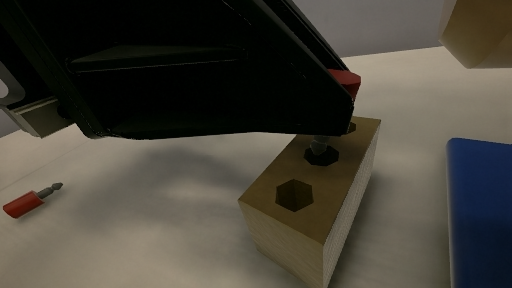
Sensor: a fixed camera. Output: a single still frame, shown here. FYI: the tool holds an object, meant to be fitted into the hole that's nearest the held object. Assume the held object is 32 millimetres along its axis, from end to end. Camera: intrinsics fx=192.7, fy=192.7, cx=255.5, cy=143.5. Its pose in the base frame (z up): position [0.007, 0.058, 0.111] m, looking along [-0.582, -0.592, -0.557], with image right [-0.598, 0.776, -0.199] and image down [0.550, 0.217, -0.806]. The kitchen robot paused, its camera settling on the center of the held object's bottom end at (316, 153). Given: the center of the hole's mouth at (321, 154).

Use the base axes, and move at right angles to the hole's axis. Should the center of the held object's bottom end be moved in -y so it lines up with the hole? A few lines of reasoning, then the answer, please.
Move right ≈ 1.8 mm, along [-0.40, 0.92, 0.00]
Move away from the camera ≈ 0.3 mm, along [-0.92, -0.40, 0.00]
y: 1.8 × 0.92 + 0.3 × -0.4 = 1.5 mm
Answer: No
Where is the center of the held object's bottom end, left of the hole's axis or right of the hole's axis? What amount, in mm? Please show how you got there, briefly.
Lower end at (316, 153), hole at (321, 154)
Gap along the axis ≈ 0.8 mm
Pushed straight in, it lands at (316, 155)
Its miss has a component of 4.7 px left
Scale that way ≈ 2.61 px/mm
Offset = 4.7 / 2.61 = 1.8 mm
Answer: Left, 1.8 mm
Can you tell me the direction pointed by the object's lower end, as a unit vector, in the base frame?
[0.06, -0.23, -0.97]
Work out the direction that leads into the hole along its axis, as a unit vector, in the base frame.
[0.00, 0.00, -1.00]
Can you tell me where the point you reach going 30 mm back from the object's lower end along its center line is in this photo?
(338, 80)
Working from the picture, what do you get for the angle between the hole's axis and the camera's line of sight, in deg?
51 deg
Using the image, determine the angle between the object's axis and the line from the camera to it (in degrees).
50 deg
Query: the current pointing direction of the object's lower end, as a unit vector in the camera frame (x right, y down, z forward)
[-0.02, 0.77, 0.64]
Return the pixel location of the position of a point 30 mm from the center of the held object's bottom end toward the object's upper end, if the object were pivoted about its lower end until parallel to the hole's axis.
(313, 79)
